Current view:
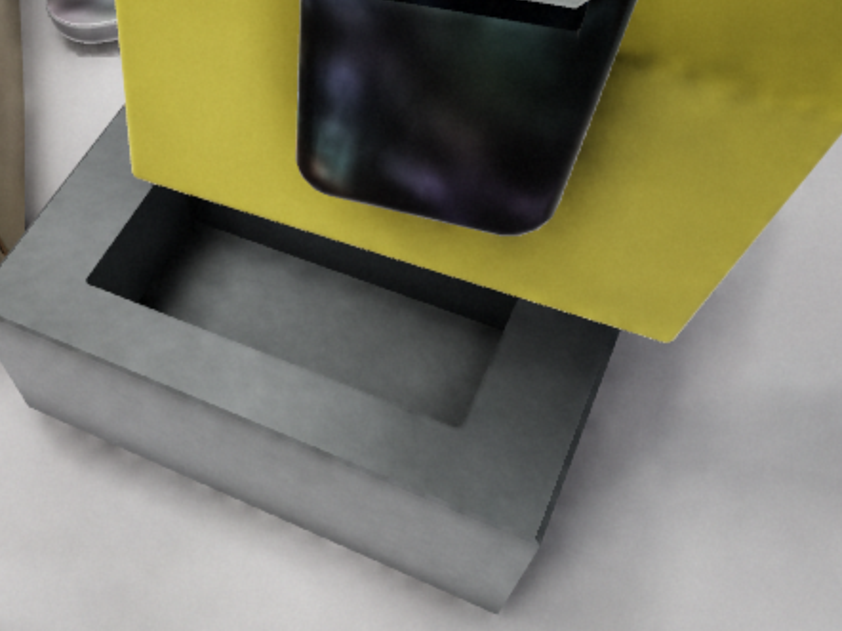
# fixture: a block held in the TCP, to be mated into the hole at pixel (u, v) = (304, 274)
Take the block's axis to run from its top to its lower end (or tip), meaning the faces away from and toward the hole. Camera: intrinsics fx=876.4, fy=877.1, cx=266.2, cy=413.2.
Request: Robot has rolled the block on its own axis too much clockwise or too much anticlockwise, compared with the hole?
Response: anticlockwise
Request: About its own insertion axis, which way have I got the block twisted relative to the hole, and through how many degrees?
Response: Counterclockwise, through 7 degrees.
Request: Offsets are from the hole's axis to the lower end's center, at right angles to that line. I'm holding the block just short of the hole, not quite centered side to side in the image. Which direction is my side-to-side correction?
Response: Leftward.
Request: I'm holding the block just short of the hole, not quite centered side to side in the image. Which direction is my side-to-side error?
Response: Rightward.
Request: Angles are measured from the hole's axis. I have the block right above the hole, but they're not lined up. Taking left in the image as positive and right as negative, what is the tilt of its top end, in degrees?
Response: -7°
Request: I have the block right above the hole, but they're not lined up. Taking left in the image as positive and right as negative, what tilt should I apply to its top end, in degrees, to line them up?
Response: 7°
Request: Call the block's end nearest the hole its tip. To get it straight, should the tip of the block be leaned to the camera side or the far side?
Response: Lean it 2° to the far side.
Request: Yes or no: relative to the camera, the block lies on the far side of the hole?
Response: No
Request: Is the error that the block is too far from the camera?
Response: No
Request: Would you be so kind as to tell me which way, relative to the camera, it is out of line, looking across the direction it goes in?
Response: Toward the camera
